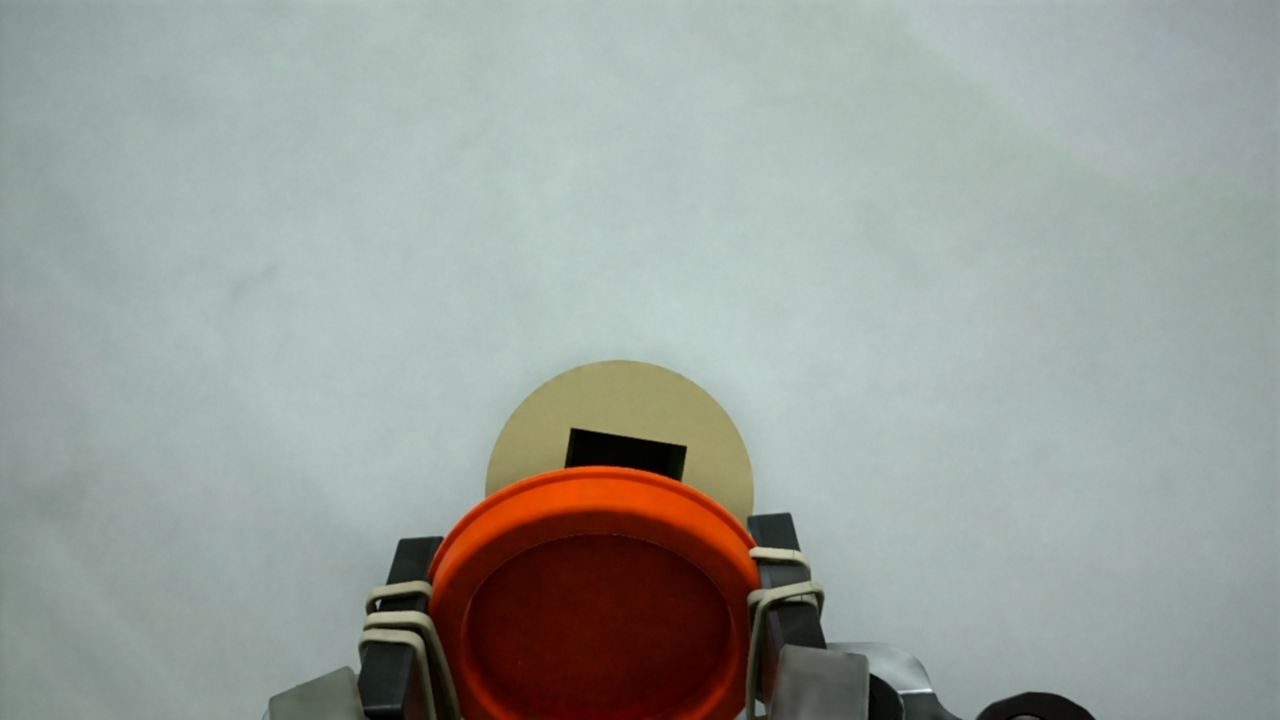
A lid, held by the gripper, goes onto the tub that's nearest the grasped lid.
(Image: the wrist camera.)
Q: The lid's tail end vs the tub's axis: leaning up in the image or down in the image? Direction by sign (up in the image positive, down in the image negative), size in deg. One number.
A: -27
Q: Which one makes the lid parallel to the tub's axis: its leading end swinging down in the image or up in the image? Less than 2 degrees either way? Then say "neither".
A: down
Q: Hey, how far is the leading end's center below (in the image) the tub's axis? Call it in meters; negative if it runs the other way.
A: 0.014
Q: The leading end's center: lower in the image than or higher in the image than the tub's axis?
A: lower
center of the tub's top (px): (619, 494)
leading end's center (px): (599, 614)
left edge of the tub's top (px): (483, 494)
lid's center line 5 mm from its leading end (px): (599, 636)
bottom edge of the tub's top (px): (619, 629)
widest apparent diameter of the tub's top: 271 px
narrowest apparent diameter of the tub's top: 265 px
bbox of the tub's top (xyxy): [485, 360, 753, 628]
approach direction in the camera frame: [-0.02, 0.00, 1.00]
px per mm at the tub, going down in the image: 5.8
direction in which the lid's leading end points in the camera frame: [-0.01, -0.45, 0.89]
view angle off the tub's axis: 7 degrees
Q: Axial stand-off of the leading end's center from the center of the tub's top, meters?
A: Can't tell exactly when looking along the axis: about 0.021 to 0.042 m. A side view would settle it.
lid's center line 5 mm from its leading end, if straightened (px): (599, 622)
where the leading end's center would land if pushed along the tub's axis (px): (601, 578)
